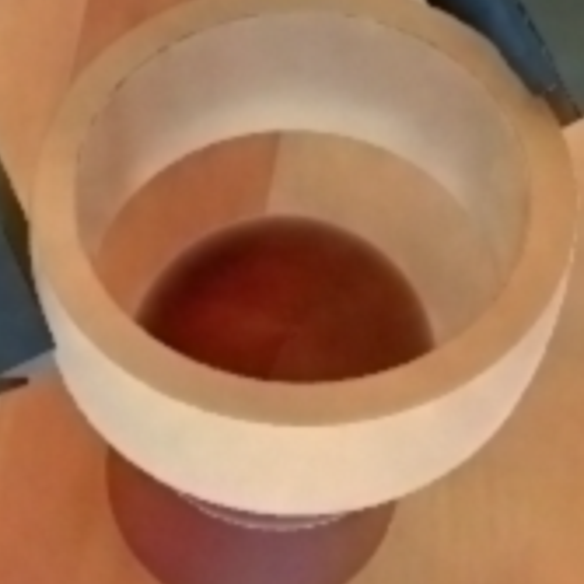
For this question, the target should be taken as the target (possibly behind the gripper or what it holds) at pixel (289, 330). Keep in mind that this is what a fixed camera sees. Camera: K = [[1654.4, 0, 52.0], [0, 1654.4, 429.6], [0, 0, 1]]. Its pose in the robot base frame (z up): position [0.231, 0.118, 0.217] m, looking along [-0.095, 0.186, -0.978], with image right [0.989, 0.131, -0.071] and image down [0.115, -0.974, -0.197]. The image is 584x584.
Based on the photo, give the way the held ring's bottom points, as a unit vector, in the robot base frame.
[0.06, -0.27, -0.96]

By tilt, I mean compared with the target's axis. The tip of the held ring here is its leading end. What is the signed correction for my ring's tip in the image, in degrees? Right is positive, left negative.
-5.3°

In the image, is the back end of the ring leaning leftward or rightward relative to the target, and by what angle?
Leftward, 5.3°

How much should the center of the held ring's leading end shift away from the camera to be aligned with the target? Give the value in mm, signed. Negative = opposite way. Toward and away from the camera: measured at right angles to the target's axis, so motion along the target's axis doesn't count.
-0.4

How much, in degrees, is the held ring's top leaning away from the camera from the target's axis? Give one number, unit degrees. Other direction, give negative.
+15.0

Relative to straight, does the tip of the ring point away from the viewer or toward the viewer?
toward

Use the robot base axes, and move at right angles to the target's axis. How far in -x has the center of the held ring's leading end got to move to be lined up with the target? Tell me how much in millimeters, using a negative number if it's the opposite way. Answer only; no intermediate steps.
-0.6

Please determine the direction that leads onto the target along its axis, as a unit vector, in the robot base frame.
[0.00, 0.00, -1.00]

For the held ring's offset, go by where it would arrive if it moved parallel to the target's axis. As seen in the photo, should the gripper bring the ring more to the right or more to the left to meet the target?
It should bring it more to the right.

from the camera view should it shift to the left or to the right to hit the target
to the right

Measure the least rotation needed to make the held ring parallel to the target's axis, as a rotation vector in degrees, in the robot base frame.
[16, 3, 0]
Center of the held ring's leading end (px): (291, 293)
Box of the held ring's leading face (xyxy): [46, 97, 543, 518]
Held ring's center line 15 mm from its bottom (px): (298, 188)
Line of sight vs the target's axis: 15.3°
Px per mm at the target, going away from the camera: 10.9
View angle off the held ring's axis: 32.0°
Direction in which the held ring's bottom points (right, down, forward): [0.09, 0.46, 0.88]
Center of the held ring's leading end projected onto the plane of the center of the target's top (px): (283, 324)
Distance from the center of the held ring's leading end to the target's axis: 0.8 mm
